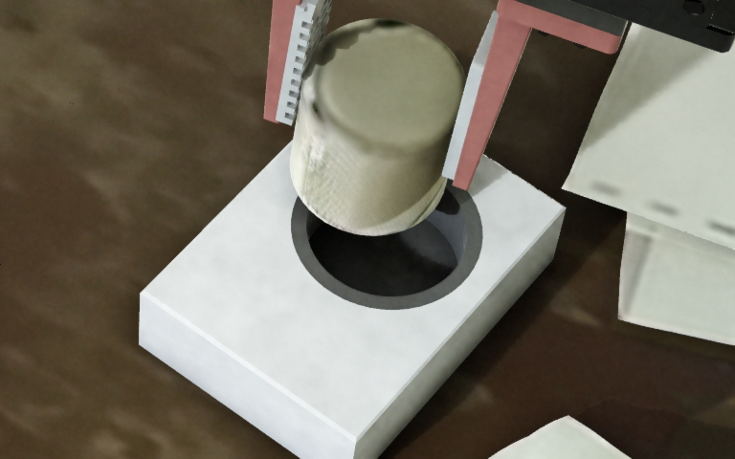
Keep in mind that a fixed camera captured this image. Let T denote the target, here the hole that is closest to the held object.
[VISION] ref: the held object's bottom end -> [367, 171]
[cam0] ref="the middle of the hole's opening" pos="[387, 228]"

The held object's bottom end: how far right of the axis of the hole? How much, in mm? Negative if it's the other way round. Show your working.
Lower end at [367, 171], hole at [387, 228]
Gap along the axis ≈ 5.6 mm
Pushed straight in, it lands at [365, 184]
Its miss has a component of 27.5 px left
Scale that way ≈ 4.16 px/mm
Offset = 27.5 / 4.16 = 6.6 mm
Answer: -6.6
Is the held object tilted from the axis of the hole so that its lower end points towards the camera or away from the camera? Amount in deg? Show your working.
Lower end at [367, 171]
30 mm back along its center line: [382, 101]
If it were straight, that would be at [378, 96]
The difference has a component of 4.9 px towards the camera
At about 3.45 px/mm, that's 4.9 / 3.45 = 1.4 mm
Its upper end leans asin(1.4 / 30) = 3° that way, so its lower end points away from the camera
Answer: 3° away
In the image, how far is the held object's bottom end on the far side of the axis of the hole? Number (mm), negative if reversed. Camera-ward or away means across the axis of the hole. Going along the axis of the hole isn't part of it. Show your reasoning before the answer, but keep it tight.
Lower end at [367, 171], hole at [387, 228]
Gap along the axis ≈ 5.6 mm
Pushed straight in, it lands at [365, 184]
Its miss has a component of 40.2 px away from the camera
Scale that way ≈ 3.4 px/mm
Offset = 40.2 / 3.4 = 11.8 mm
Answer: 11.8
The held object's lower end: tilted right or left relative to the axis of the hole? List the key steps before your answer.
Lower end at [367, 171]
30 mm back along its center line: [382, 101]
If it were straight, that would be at [378, 96]
The difference has a component of 4.5 px right
At about 4.34 px/mm, that's 4.5 / 4.34 = 1.0 mm
Its upper end leans asin(1.0 / 30) = 2° that way, so its lower end points left
Answer: Left
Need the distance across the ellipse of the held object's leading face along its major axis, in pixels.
158
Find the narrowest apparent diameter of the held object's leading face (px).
131
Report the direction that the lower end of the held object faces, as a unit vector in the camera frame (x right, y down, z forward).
[-0.11, 0.52, 0.85]
